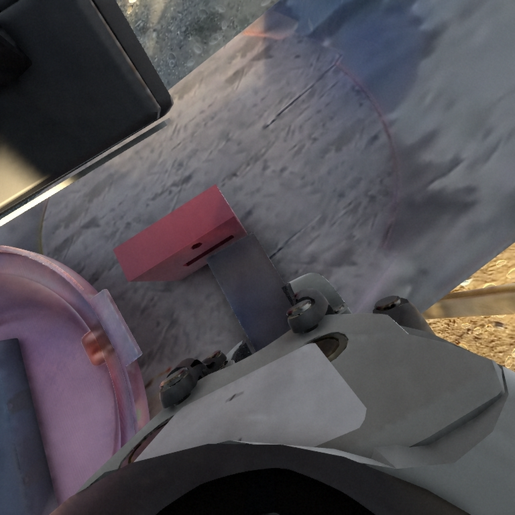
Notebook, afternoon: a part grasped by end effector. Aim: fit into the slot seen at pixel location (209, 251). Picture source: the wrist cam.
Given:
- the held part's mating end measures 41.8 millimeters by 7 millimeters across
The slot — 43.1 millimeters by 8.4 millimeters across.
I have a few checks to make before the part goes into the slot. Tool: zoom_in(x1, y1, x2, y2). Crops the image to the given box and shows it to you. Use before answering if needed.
zoom_in(150, 150, 350, 350)
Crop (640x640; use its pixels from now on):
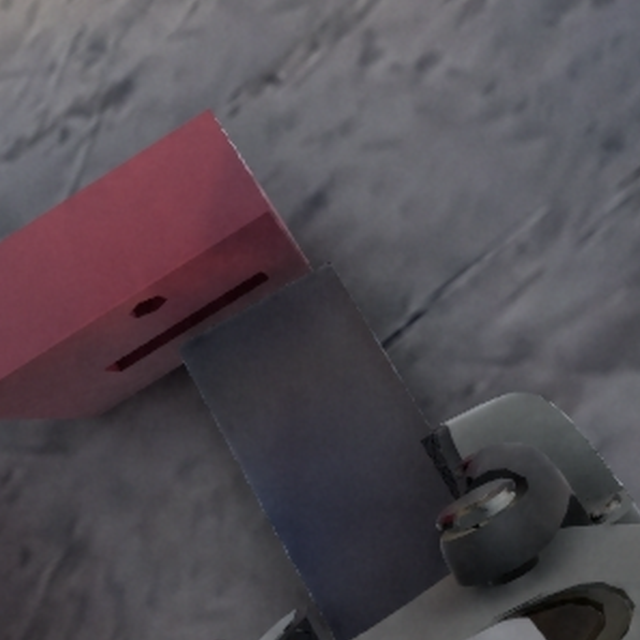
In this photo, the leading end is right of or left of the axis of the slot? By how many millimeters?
15.5 mm right
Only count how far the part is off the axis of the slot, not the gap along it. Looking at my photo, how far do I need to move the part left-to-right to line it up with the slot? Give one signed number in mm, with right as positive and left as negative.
-15.5 mm
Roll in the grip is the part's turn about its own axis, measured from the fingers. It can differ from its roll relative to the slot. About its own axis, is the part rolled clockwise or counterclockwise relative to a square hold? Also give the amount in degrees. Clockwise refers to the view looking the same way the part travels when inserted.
2.7° clockwise
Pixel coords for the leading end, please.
x=253, y=304
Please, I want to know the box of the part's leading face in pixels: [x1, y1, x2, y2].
[174, 256, 329, 349]
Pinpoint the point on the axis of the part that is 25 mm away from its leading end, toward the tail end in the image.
x=304, y=394
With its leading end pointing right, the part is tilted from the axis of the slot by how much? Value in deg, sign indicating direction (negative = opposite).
+1.0
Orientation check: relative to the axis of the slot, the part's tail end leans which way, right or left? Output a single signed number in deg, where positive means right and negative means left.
-1.0
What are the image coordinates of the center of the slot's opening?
x=188, y=323
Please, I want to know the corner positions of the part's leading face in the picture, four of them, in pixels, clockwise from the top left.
x=174, y=345, x=327, y=256, x=329, y=264, x=184, y=349
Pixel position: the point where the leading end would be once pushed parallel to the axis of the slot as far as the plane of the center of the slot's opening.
x=247, y=293
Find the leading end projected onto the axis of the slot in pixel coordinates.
x=194, y=334
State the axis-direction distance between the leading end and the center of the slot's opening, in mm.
3.1
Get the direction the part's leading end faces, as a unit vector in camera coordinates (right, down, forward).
[-0.50, -0.85, 0.14]
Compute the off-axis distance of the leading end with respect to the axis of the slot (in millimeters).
15.6
